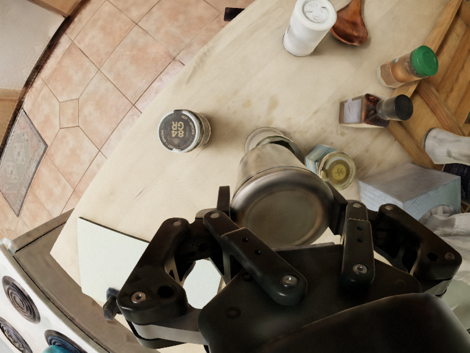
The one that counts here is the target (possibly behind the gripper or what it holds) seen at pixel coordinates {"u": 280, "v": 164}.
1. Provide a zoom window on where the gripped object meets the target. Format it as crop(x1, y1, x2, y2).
crop(180, 130, 310, 260)
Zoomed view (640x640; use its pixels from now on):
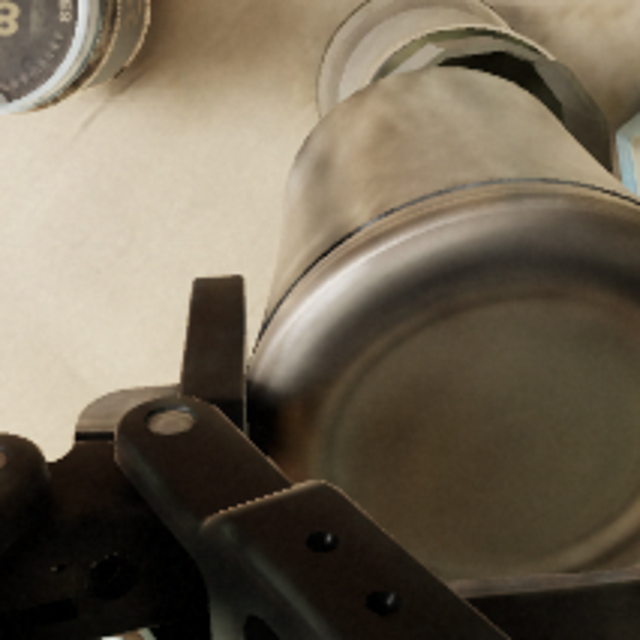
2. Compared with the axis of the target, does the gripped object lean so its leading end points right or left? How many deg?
left, 5 degrees
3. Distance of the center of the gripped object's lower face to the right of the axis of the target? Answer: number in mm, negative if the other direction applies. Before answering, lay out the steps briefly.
Leading end at (433, 205), target at (492, 167)
Gap along the axis ≈ 10.6 mm
Pushed straight on, it lands at (428, 194)
Its miss has a component of 63.2 px left
Scale that way ≈ 5.84 px/mm
Offset = 63.2 / 5.84 = 10.8 mm
Answer: -10.8
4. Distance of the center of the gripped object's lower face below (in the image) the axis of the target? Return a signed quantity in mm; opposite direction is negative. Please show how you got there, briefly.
Leading end at (433, 205), target at (492, 167)
Gap along the axis ≈ 10.6 mm
Pushed straight on, it lands at (428, 194)
Its miss has a component of 27.6 px toward the bottom of the picture
Scale that way ≈ 5.85 px/mm
Offset = 27.6 / 5.85 = 4.7 mm
Answer: 4.7
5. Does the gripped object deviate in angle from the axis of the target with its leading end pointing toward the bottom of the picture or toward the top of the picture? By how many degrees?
up, 18 degrees
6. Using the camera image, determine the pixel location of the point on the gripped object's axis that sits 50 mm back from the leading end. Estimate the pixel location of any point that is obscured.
(493, 393)
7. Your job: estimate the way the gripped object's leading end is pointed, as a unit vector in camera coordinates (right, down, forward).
[-0.04, -0.49, 0.87]
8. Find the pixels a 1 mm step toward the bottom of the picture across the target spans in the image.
5.9
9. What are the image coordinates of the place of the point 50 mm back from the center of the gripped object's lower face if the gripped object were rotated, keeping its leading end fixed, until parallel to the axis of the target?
(464, 274)
